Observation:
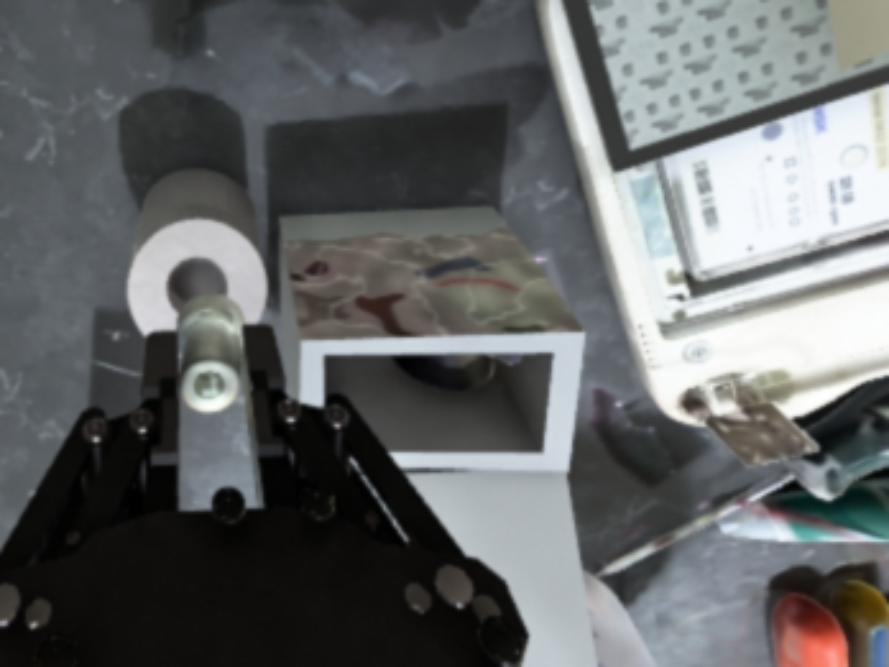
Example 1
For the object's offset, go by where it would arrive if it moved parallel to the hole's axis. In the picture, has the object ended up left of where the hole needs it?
No
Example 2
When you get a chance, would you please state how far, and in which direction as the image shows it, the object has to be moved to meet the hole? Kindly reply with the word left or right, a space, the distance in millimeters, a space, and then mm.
left 2.6 mm
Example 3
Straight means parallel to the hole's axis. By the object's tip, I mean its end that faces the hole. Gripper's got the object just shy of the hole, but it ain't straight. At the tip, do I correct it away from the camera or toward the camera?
Away
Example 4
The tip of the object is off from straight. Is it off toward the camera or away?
toward
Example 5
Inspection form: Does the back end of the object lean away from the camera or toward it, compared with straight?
The back end leans 13° away from the camera.
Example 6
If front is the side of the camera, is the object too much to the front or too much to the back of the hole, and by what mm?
Too much to the front, 2.8 mm.
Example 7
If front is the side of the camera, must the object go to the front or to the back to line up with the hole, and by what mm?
To the back, 2.8 mm.
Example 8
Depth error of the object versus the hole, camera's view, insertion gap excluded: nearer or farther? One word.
nearer
